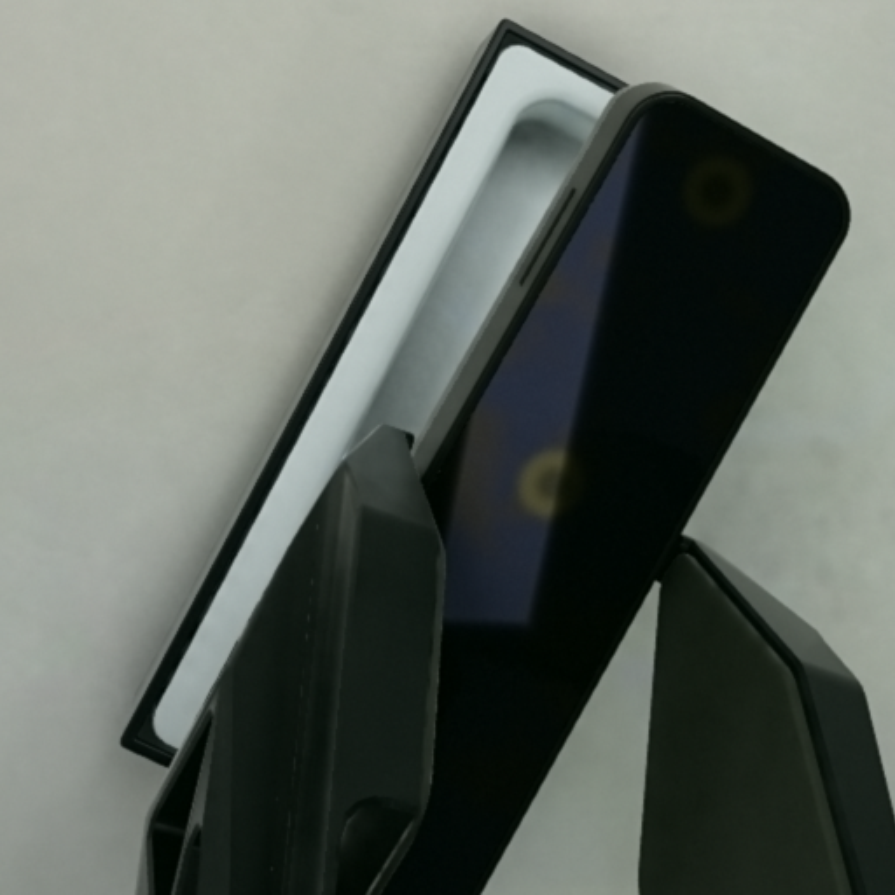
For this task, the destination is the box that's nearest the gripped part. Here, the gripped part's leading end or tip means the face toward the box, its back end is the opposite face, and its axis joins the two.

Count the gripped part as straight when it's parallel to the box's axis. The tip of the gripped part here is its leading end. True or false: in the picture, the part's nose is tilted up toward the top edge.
True
